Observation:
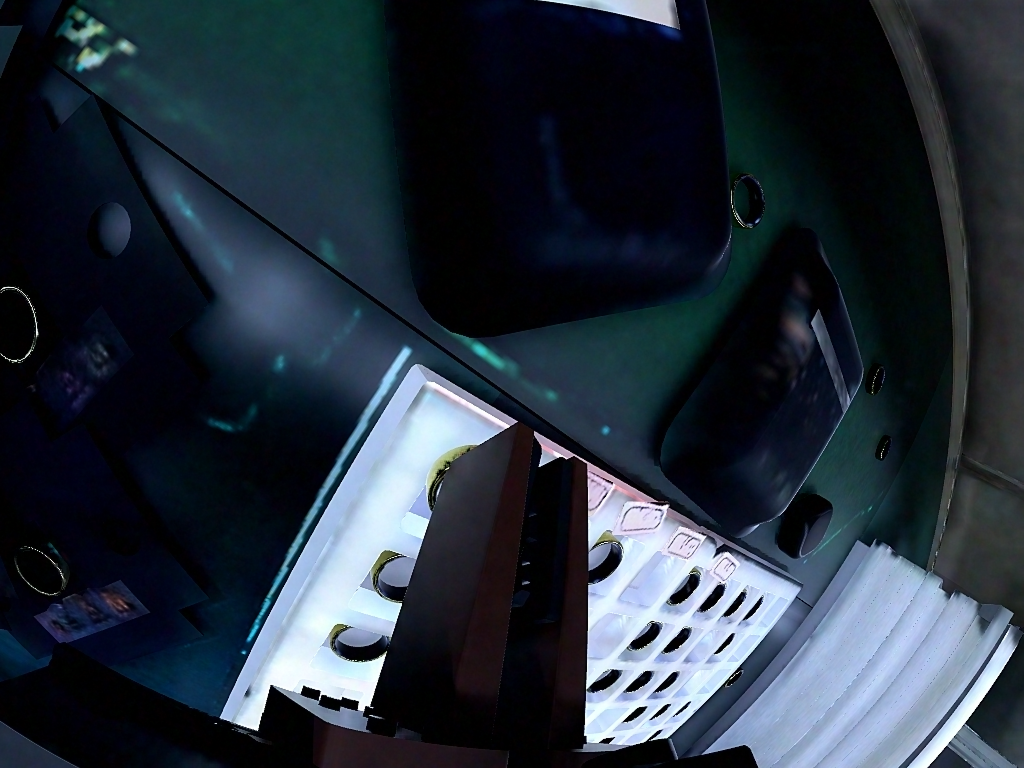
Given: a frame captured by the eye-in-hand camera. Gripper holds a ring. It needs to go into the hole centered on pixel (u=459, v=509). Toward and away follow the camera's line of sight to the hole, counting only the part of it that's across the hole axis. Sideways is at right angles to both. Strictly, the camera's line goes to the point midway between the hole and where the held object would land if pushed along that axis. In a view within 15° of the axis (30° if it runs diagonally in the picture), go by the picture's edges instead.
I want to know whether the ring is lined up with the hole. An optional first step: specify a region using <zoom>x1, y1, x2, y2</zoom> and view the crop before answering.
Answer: <zoom>360, 260, 690, 590</zoom>
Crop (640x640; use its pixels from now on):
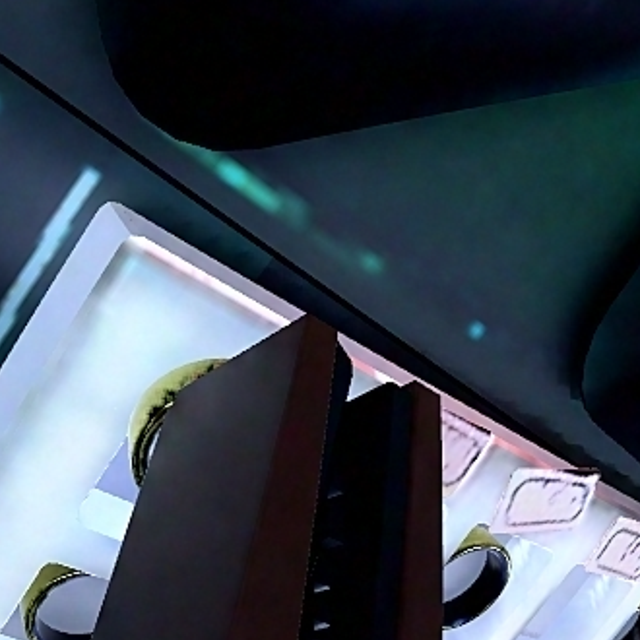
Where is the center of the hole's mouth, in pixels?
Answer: x=193, y=483
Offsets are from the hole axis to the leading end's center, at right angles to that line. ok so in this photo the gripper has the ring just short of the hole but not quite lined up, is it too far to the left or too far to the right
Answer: too far to the right
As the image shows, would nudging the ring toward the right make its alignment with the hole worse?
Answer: Yes
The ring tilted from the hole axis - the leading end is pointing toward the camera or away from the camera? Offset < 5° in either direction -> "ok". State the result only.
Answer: ok
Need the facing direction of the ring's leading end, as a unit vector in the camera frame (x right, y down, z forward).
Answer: [-0.23, -0.40, 0.89]
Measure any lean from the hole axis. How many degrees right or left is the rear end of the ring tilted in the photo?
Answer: 9.9° left.
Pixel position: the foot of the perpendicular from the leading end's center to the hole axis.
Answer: x=210, y=516
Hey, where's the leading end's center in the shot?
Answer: x=212, y=429
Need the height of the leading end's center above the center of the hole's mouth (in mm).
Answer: 9.1
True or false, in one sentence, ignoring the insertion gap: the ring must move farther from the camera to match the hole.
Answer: True, it must move farther from the camera.
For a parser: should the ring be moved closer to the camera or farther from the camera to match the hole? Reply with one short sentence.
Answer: It should be moved farther from the camera.
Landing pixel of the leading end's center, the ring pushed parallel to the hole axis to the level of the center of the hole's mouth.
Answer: x=194, y=398
